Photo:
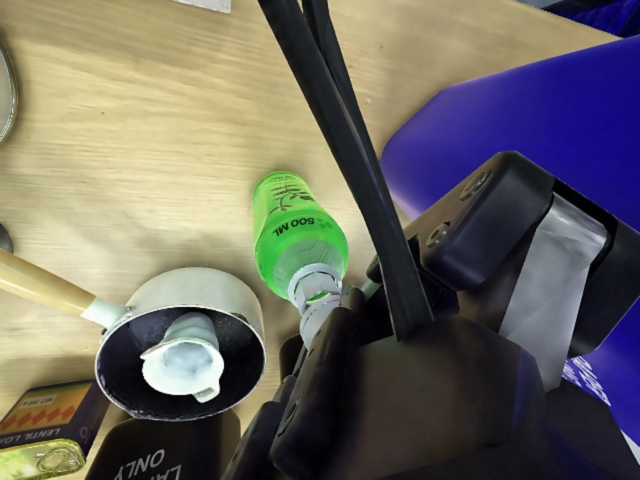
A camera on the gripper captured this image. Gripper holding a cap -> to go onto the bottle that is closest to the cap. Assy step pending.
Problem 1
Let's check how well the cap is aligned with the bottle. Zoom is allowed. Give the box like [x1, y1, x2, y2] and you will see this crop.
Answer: [280, 270, 390, 380]
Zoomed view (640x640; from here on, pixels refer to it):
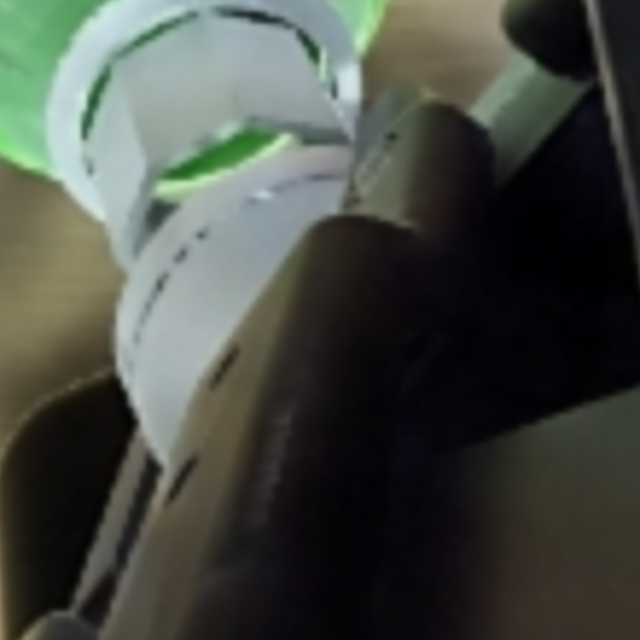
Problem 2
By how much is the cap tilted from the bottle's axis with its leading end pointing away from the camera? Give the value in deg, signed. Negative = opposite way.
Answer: 0
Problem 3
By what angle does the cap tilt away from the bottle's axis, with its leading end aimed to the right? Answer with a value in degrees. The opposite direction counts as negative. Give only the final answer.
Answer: -9
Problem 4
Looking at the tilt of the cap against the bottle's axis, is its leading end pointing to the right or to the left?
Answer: left
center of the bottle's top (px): (252, 230)
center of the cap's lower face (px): (280, 300)
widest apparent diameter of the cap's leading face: 356 px
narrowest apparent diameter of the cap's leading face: 264 px
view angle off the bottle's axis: 41°
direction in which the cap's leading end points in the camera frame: [-0.37, -0.34, 0.86]
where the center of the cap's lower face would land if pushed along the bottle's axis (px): (255, 234)
